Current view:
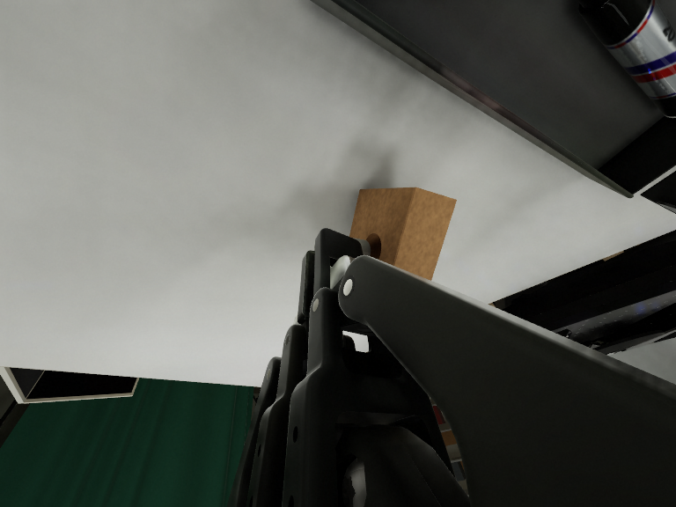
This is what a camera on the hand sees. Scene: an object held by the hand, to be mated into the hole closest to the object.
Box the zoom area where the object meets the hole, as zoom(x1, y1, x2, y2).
zoom(310, 210, 410, 310)
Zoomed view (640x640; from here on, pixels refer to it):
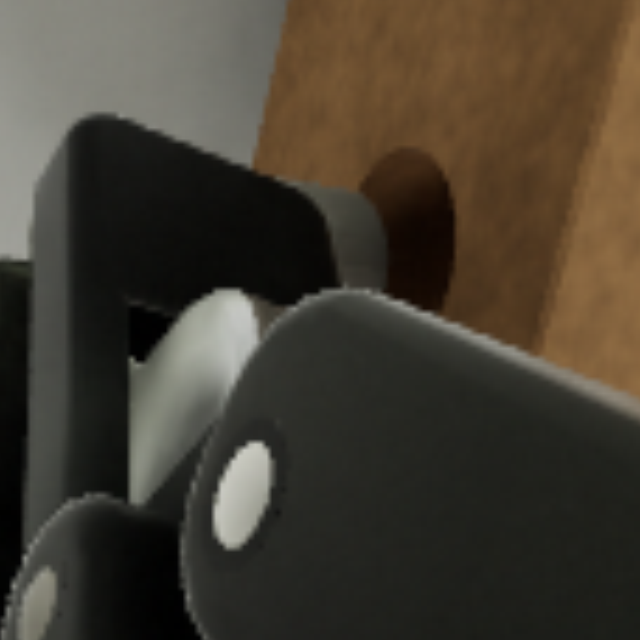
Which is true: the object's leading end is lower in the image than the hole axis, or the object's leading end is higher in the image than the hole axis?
Lower
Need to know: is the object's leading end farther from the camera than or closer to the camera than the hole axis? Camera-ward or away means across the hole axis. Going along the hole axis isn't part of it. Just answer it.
Farther
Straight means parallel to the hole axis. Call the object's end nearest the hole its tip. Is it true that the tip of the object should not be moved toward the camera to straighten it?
No
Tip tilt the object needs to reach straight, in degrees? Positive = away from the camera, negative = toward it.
-13°
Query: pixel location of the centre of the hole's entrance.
(392, 256)
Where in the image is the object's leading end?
(334, 267)
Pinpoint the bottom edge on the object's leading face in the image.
(323, 346)
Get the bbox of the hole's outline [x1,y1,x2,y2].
[337, 147, 456, 365]
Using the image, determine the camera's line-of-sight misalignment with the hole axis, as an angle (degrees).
59°
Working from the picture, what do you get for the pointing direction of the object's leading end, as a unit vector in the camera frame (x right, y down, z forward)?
[0.82, 0.09, 0.57]
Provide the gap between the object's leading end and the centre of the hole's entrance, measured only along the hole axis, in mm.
3.7 mm
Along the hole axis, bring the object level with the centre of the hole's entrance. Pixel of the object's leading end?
(370, 272)
